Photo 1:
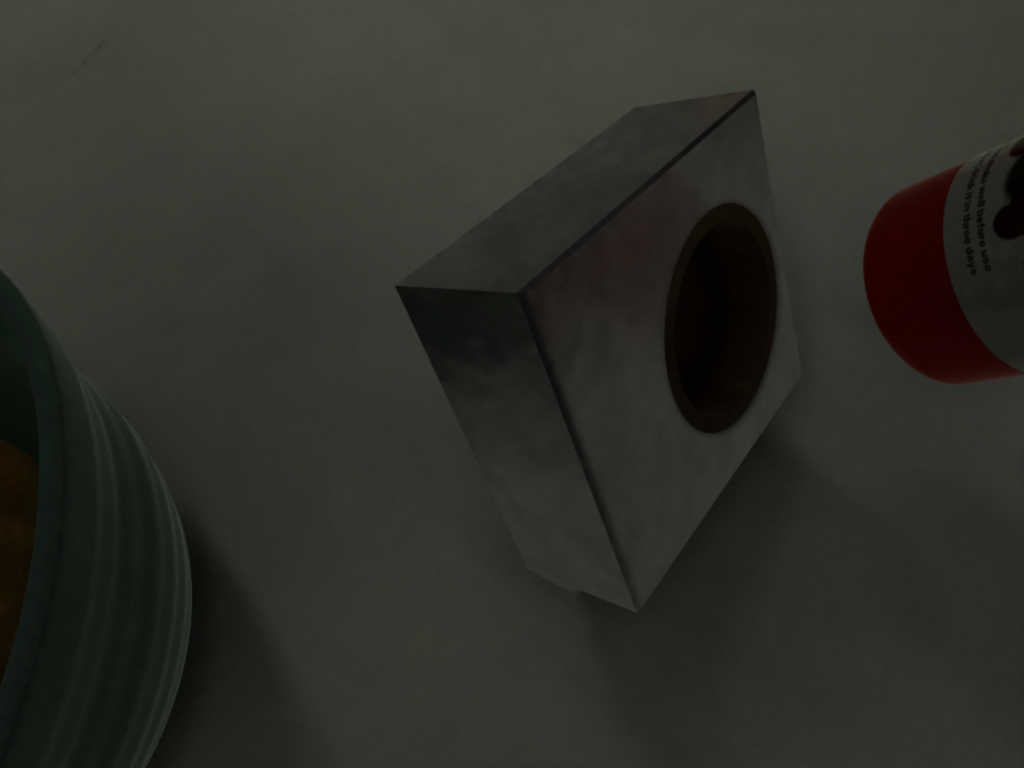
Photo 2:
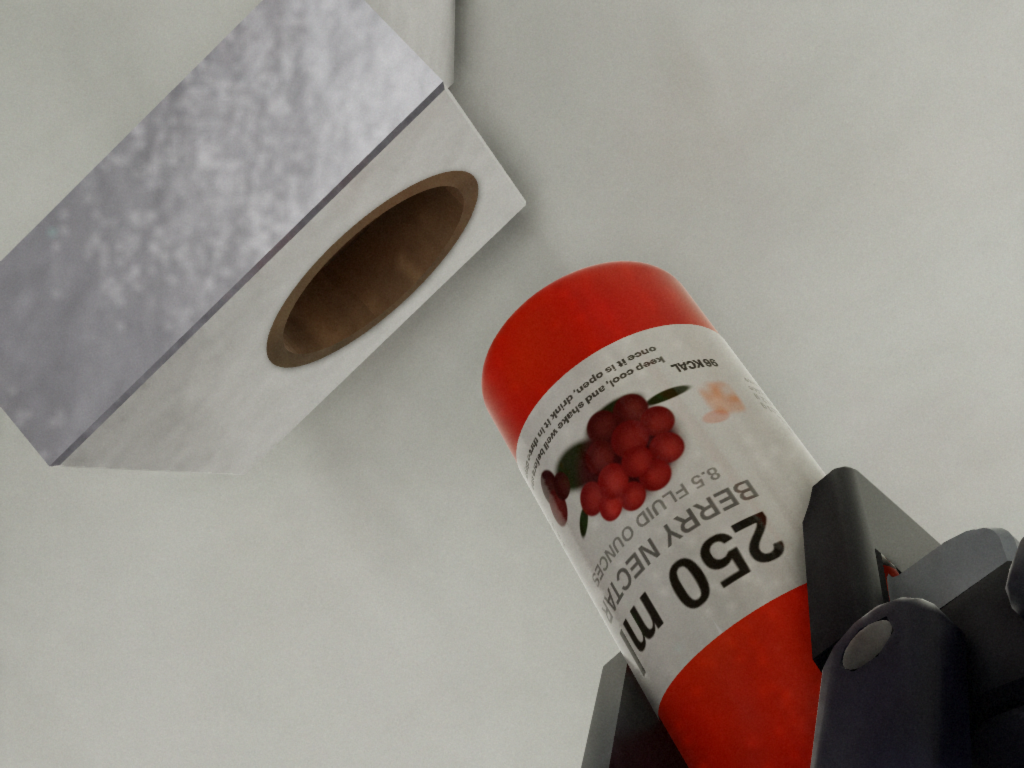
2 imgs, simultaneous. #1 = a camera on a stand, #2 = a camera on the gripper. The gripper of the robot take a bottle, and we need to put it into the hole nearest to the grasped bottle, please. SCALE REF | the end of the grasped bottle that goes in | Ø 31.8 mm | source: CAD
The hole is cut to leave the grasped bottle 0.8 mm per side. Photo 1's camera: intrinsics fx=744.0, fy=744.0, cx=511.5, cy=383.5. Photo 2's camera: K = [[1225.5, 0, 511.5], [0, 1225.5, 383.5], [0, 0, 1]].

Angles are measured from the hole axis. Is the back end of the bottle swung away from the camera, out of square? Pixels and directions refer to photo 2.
No

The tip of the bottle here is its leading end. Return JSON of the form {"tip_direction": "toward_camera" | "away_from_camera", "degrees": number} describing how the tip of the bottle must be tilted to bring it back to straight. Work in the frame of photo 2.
{"tip_direction": "toward_camera", "degrees": 26}

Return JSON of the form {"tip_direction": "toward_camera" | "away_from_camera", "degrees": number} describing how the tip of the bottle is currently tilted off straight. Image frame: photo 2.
{"tip_direction": "away_from_camera", "degrees": 26}

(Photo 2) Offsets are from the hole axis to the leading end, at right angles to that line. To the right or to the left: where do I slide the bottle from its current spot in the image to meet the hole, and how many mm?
To the left, 14.5 mm

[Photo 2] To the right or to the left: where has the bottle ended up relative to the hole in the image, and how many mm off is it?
To the right, 14.5 mm

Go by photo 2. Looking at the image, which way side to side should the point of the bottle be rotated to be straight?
Left
